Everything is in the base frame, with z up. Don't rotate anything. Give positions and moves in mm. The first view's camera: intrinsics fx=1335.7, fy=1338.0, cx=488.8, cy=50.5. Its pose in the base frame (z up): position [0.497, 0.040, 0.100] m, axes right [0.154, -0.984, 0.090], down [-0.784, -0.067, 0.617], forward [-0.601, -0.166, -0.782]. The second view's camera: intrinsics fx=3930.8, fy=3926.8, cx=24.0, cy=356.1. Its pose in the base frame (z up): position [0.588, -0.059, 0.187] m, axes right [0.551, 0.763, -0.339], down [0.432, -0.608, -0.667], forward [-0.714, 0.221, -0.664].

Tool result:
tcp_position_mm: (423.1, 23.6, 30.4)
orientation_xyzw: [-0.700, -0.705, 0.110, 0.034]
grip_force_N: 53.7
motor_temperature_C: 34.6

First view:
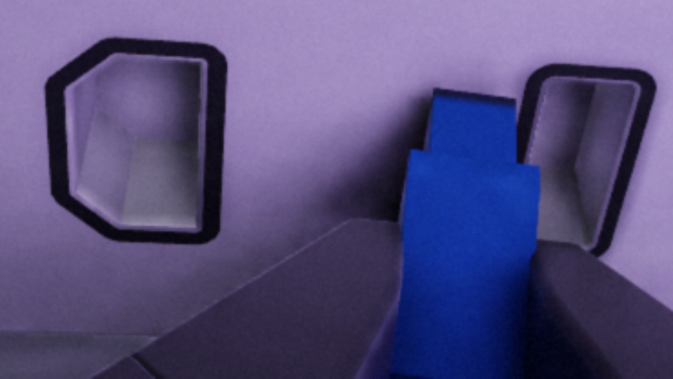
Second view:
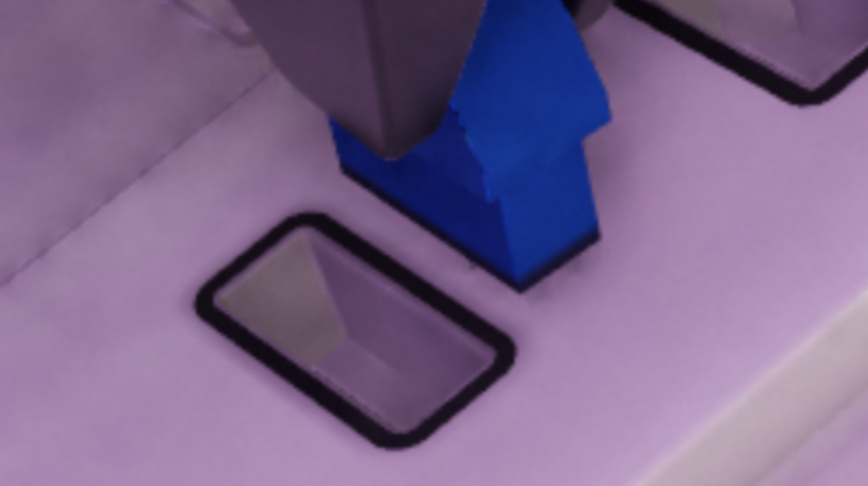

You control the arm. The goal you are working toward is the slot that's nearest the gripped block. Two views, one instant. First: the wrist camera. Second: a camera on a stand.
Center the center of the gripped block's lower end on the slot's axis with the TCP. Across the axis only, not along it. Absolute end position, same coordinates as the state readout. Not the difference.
(422.0, 13.3, 30.4)
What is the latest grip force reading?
53.7 N
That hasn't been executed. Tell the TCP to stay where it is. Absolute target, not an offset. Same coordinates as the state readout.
(423.1, 23.6, 30.4)
